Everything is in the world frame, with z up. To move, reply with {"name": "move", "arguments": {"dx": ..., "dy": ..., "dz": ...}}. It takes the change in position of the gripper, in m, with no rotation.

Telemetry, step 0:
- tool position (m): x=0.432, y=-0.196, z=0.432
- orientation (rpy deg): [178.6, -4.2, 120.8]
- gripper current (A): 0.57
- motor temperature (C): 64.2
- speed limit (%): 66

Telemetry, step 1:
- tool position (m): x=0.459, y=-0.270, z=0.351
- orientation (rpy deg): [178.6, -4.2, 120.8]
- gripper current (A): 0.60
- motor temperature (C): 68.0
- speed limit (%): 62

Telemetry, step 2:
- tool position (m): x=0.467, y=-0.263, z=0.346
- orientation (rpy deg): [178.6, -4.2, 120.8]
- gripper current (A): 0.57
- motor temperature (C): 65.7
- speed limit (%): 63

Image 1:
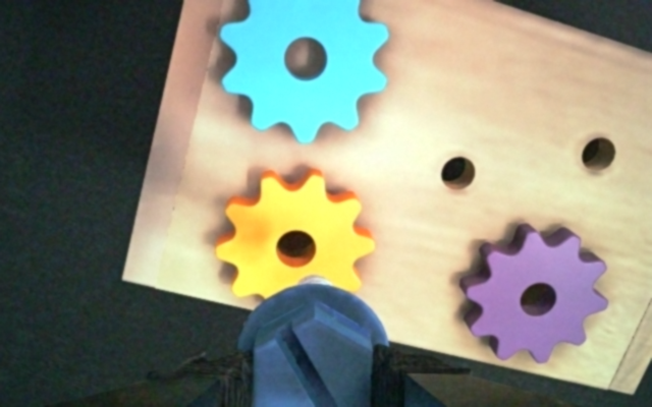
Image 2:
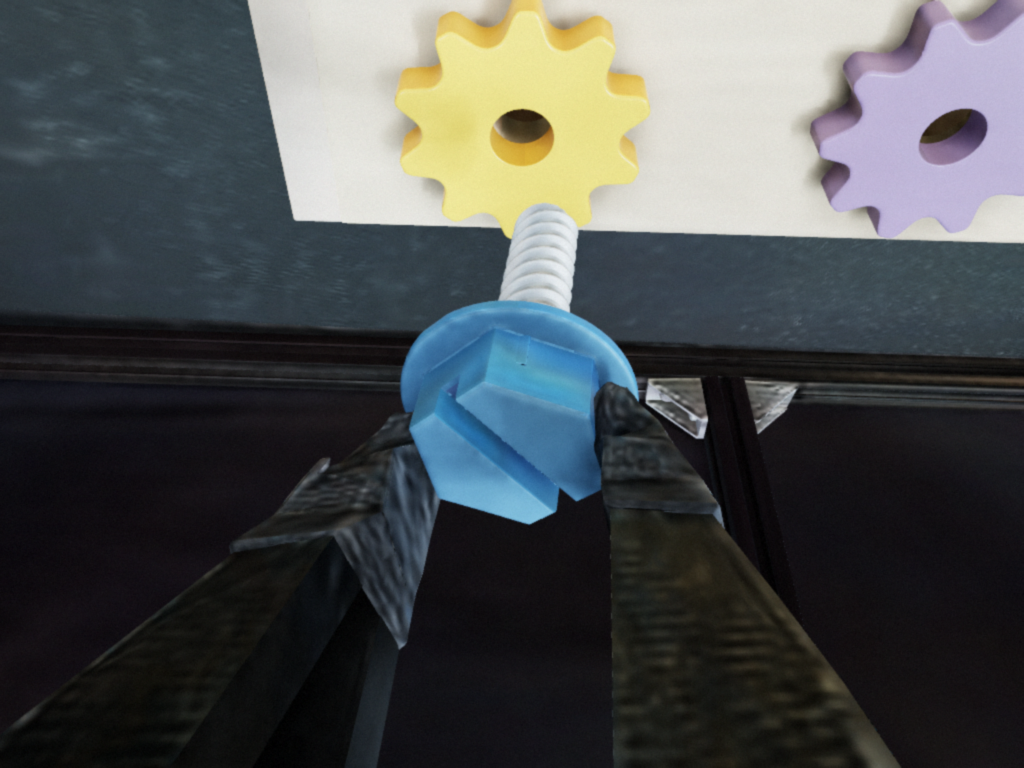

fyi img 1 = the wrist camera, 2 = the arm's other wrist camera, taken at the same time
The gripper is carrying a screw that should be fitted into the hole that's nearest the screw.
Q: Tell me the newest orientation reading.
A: [178.6, -4.2, 120.8]

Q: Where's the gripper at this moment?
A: x=0.467, y=-0.263, z=0.346

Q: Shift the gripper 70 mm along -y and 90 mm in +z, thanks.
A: {"name": "move", "arguments": {"dx": 0.000, "dy": -0.070, "dz": 0.090}}

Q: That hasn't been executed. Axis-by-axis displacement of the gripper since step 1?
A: x=0.008, y=0.007, z=-0.005

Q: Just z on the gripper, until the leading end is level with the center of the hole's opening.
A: {"name": "move", "arguments": {"dx": 0.000, "dy": 0.000, "dz": -0.029}}
